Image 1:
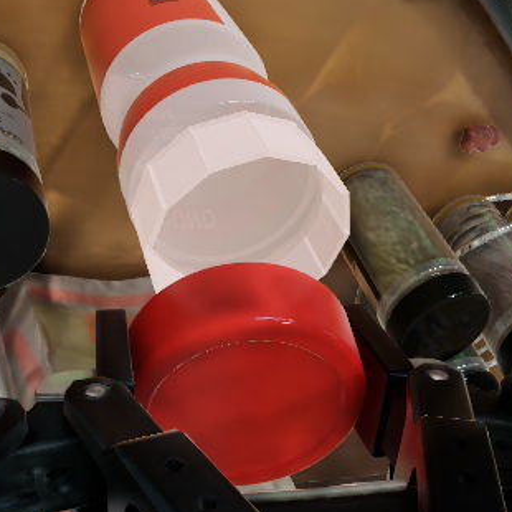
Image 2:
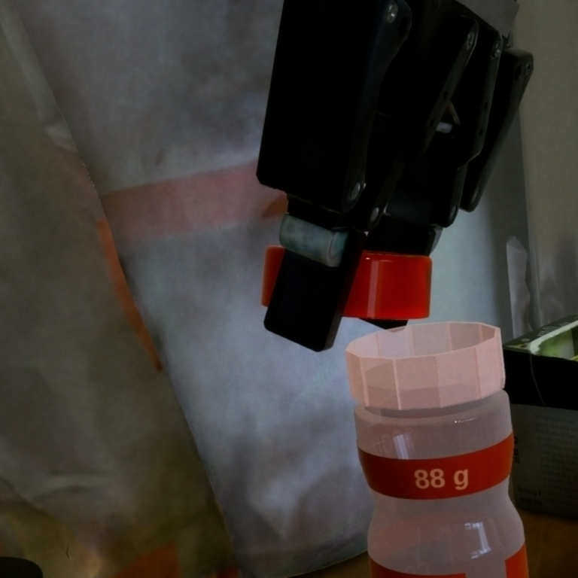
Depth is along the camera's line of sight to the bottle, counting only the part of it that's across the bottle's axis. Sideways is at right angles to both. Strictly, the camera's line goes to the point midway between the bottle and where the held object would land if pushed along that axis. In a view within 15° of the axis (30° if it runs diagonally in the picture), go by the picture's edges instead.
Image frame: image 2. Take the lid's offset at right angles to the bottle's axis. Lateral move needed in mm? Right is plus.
23.1 mm
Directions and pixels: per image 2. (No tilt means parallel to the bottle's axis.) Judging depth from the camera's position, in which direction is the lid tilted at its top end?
Away from the camera's position
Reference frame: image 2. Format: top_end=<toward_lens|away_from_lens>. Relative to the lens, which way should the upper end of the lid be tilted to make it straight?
top_end=toward_lens
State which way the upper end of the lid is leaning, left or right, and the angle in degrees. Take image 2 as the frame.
Right, 11 degrees
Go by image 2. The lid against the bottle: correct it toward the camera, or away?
toward the camera
